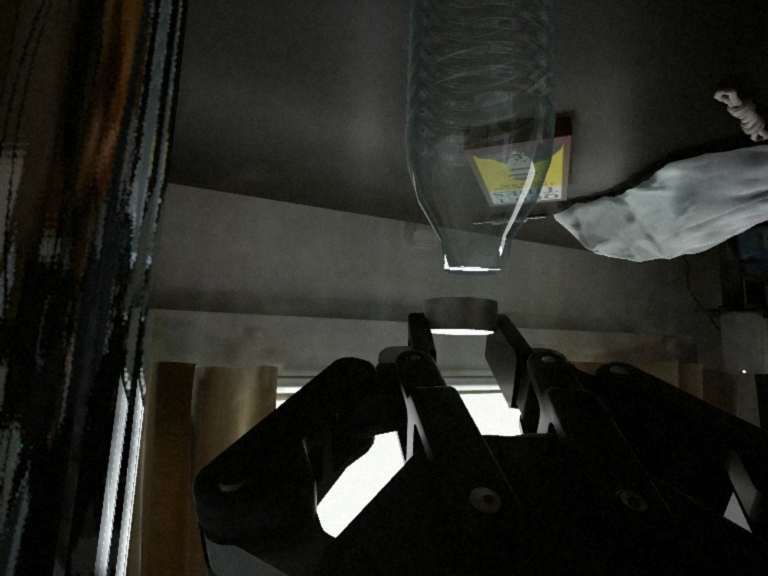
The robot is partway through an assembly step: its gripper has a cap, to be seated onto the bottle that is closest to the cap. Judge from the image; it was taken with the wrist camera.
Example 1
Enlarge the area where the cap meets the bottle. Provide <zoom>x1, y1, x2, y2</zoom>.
<zoom>380, 240, 520, 380</zoom>
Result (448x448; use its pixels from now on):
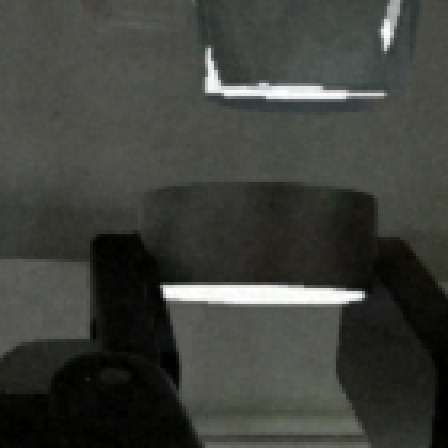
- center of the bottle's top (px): [305, 97]
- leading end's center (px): [256, 200]
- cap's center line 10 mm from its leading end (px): [255, 279]
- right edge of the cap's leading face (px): [376, 201]
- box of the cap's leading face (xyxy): [140, 181, 377, 216]
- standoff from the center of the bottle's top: 13.0 mm
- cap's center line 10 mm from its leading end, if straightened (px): [255, 279]
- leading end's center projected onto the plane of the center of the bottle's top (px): [257, 99]
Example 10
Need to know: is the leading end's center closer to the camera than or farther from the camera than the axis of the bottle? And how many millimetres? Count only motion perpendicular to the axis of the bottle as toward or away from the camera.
Can't tell exactly from this view: probably between 2.0 mm closer and 8.0 mm farther. I'd look again from closer, or from another side.
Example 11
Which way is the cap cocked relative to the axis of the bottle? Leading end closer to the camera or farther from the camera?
farther
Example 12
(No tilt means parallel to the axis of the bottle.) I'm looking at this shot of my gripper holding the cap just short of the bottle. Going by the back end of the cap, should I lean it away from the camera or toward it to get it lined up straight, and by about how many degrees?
Away from the camera, 3°
